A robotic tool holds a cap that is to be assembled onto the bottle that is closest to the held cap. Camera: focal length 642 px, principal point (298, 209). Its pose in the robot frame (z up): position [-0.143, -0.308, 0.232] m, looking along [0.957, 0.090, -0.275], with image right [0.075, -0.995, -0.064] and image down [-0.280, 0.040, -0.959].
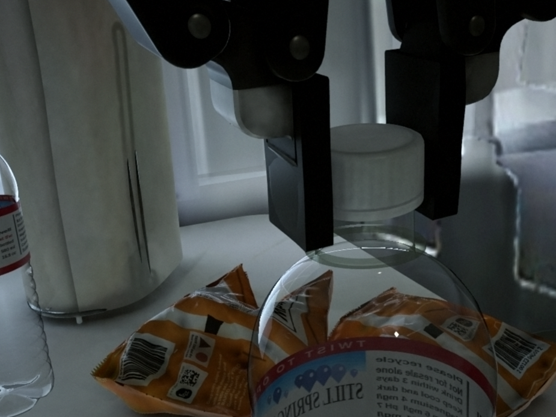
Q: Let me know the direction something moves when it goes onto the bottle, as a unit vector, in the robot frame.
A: [0.00, 0.00, -1.00]
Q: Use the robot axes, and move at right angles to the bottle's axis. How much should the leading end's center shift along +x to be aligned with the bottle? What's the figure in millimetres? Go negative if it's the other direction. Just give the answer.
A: 0.5
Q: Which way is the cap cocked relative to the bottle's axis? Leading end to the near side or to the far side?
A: far side
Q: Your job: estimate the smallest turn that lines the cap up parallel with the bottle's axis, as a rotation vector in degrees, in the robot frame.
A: [-1, 7, 0]
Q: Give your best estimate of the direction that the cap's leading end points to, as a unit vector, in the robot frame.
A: [0.13, 0.02, -0.99]
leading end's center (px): (363, 196)
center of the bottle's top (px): (364, 241)
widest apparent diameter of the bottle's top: 122 px
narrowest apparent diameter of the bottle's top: 40 px
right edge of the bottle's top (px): (426, 239)
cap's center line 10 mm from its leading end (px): (362, 157)
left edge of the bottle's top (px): (303, 243)
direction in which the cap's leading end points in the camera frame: [0.05, 0.92, 0.40]
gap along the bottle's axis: 11.3 mm
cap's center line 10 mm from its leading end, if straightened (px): (361, 155)
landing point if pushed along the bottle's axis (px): (364, 241)
